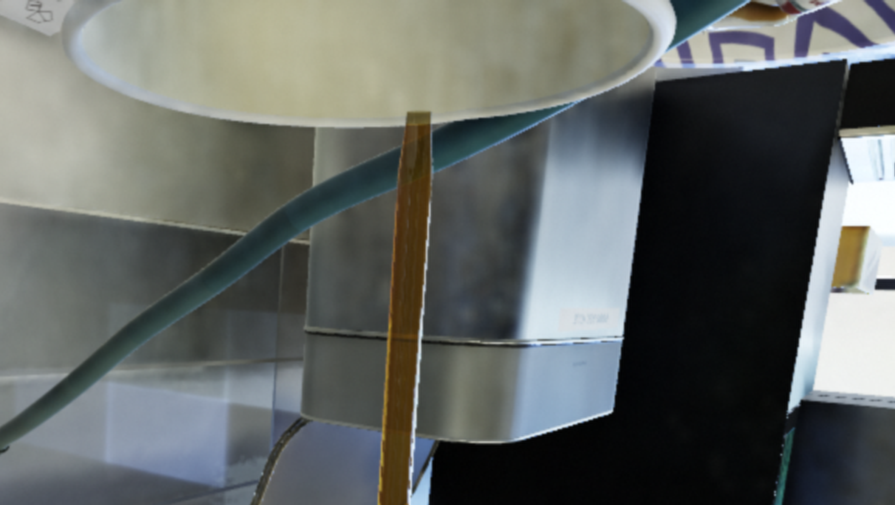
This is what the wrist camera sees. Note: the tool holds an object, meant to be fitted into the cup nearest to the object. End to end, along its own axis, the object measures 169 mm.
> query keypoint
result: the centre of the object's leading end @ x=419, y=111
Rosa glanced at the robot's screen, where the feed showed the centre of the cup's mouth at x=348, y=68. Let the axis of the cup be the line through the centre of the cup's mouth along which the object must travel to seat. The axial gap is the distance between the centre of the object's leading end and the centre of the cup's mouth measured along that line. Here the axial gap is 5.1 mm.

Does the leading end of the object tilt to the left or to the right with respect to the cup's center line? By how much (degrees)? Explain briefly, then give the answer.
Leading end at x=419, y=111
50 mm back along its center line: x=399, y=415
If it were straight, that would be at x=394, y=416
The difference has a component of 5.7 px to the right
At about 5.89 px/mm, that's 5.7 / 5.89 = 1.0 mm
Its back end leans asin(1.0 / 50) = 1° that way, so its leading end points to the left
=> left, 1°

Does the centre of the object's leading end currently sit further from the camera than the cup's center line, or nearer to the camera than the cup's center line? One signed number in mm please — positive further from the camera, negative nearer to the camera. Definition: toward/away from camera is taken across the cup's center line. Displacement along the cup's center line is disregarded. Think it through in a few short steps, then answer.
Leading end at x=419, y=111, cup at x=348, y=68
Gap along the axis ≈ 5.1 mm
Pushed straight in, it lands at x=421, y=78
Its miss has a component of 10.7 px further from the camera
Scale that way ≈ 1.72 px/mm
Offset = 10.7 / 1.72 = 6.2 mm
=> 6.2

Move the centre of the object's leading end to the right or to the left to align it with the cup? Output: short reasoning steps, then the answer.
Leading end at x=419, y=111, cup at x=348, y=68
Gap along the axis ≈ 5.1 mm
Pushed straight in, it lands at x=421, y=78
Its miss has a component of 73.9 px to the right
Scale that way ≈ 6.42 px/mm
Offset = 73.9 / 6.42 = 11.5 mm
=> left

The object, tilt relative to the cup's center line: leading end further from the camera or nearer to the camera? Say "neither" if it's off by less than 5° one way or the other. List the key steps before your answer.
If it were straight, the object would be seen about 78° from end-on
It's seen about 79° from end-on
Its back end leans 79 - 78 = 1° further from the camera, so its leading end points nearer to the camera
=> neither
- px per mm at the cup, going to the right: 6.5
